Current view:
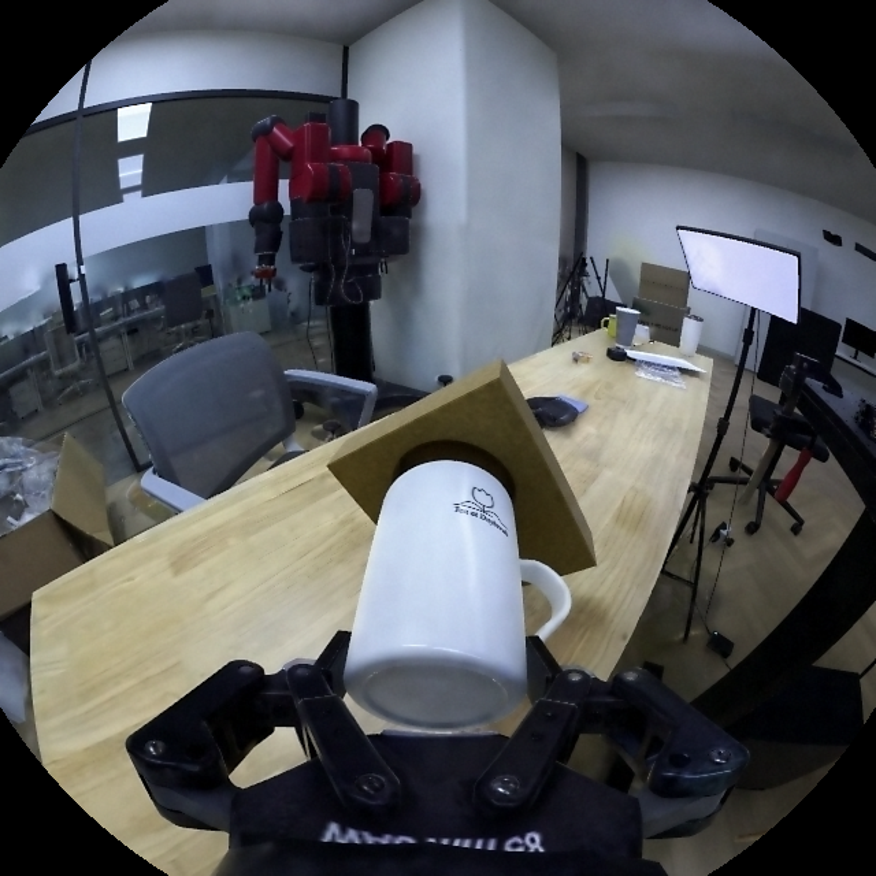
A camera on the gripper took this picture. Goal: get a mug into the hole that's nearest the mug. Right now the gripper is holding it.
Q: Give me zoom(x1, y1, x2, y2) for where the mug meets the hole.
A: zoom(250, 450, 670, 870)
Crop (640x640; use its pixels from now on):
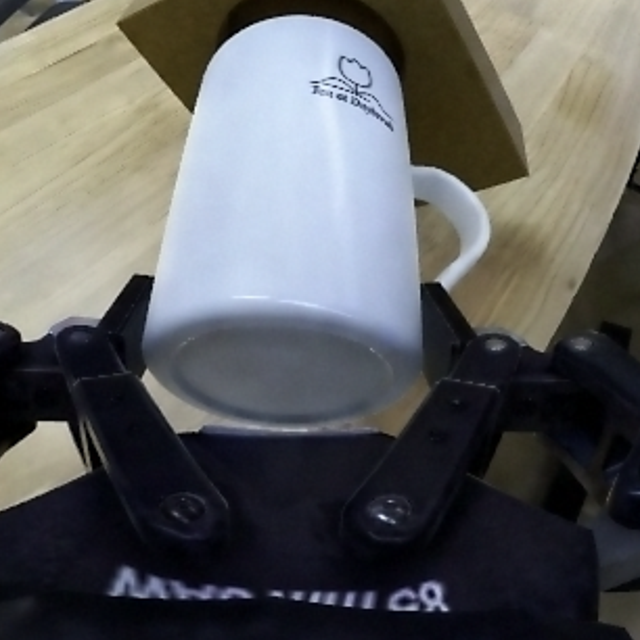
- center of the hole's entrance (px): [308, 66]
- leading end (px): [301, 105]
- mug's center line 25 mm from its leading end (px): [298, 140]
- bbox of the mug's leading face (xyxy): [201, 14, 401, 179]
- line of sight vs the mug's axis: 33.2°
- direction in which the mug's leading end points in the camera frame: [0.06, -0.34, 0.94]
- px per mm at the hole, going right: 2.2
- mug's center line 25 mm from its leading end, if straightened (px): [289, 148]
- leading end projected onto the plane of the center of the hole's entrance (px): [310, 68]
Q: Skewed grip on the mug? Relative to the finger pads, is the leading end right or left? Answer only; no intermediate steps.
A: right
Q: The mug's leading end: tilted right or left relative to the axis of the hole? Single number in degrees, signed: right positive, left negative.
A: -6.2
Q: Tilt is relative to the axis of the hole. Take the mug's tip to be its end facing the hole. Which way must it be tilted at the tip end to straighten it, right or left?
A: right
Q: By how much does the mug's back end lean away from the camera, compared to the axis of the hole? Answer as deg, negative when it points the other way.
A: -11.9
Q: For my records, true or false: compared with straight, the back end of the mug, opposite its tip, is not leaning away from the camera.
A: True
